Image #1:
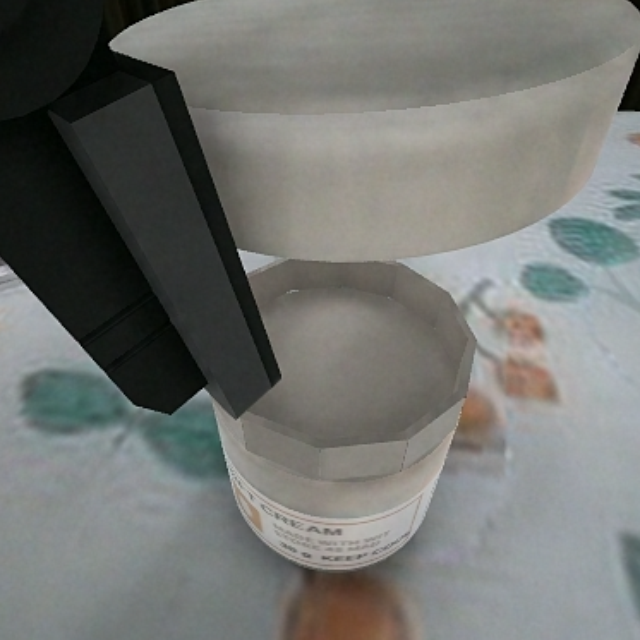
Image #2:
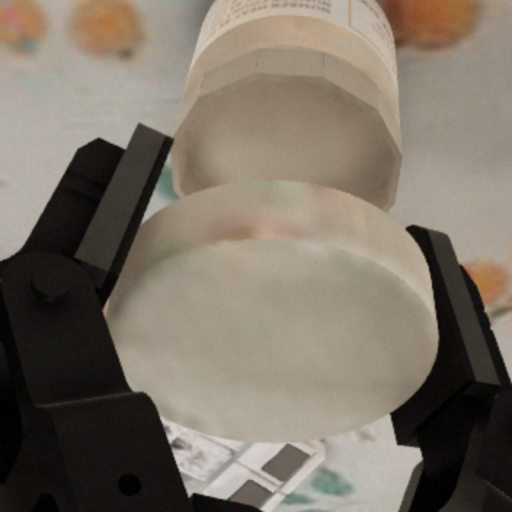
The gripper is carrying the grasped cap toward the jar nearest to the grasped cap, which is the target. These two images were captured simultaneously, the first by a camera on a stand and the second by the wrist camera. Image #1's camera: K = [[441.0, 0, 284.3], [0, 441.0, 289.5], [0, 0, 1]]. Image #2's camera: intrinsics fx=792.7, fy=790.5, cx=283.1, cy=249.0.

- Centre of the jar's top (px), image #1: (335, 326)
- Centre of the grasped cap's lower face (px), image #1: (348, 128)
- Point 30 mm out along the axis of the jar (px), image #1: (341, 171)
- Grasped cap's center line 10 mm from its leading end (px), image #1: (349, 42)
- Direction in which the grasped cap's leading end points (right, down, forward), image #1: [0.09, 0.73, 0.67]
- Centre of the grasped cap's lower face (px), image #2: (272, 299)
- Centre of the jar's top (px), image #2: (284, 173)
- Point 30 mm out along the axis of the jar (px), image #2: (273, 276)
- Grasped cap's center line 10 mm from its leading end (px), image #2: (271, 344)
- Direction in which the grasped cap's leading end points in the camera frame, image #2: [0.00, -0.71, 0.70]
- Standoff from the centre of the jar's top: 36.1 mm
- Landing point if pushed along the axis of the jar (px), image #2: (285, 171)
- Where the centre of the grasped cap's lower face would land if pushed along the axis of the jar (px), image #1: (338, 328)
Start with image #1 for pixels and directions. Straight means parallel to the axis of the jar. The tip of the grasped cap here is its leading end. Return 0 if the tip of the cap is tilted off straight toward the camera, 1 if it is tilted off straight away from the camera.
1
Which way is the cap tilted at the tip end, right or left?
Right
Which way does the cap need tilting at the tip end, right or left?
Left
